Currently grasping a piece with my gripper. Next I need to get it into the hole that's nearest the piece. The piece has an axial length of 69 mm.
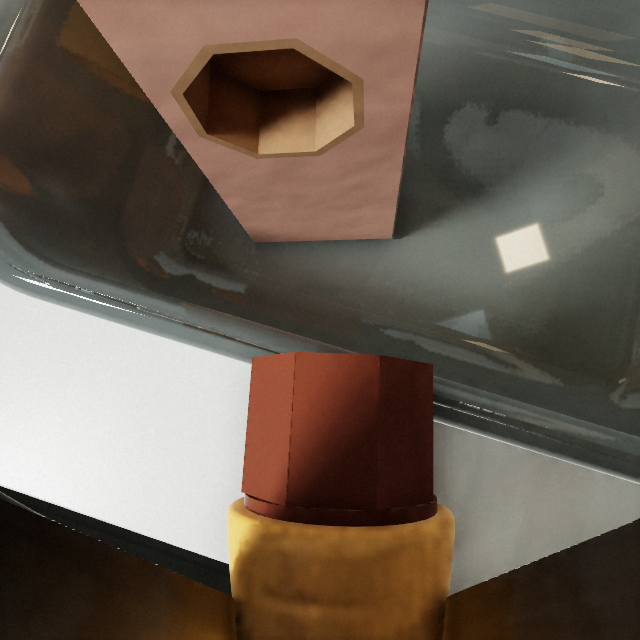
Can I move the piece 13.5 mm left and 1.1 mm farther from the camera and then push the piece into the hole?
Not yet. Swing the piece's tail end 2° farther from the camera, pivoting on its leading end. Then make that move, and push it straight in.
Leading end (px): (342, 362)
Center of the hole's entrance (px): (272, 110)
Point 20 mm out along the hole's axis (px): (270, 207)
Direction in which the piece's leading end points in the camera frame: [0.02, -0.98, 0.21]
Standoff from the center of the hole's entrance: 49.2 mm
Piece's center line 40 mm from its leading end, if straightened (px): (343, 611)
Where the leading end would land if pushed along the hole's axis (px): (342, 108)
